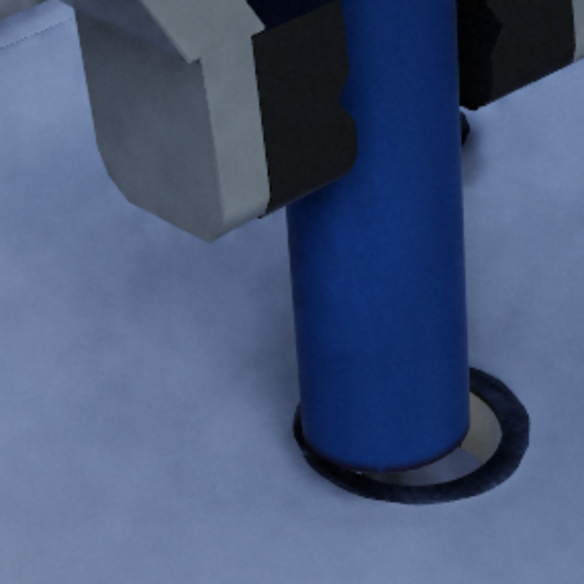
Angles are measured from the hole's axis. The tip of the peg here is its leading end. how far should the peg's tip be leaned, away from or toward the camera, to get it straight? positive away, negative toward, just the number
+3°
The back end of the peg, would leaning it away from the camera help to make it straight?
No
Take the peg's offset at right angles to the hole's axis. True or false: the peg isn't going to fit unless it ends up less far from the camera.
False
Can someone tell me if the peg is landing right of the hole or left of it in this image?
It's landing left of it.
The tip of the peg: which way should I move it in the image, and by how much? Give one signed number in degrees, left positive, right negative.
4°
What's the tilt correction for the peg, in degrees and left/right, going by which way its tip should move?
4° left
